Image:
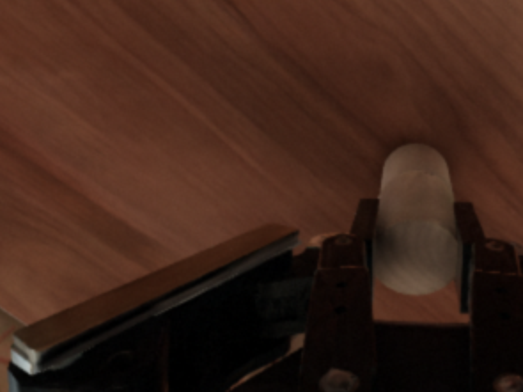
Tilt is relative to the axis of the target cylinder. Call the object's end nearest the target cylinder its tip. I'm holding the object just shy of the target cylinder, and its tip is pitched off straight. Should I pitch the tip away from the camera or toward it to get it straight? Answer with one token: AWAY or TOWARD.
AWAY
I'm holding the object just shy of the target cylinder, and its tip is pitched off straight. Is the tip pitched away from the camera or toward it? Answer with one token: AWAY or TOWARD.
TOWARD
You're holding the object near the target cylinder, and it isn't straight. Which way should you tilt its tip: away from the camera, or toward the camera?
away
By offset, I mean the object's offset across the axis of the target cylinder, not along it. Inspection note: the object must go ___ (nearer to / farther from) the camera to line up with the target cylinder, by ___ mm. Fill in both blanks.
Farther from, 2.6 mm
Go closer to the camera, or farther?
Farther.
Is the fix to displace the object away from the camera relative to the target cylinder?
Yes
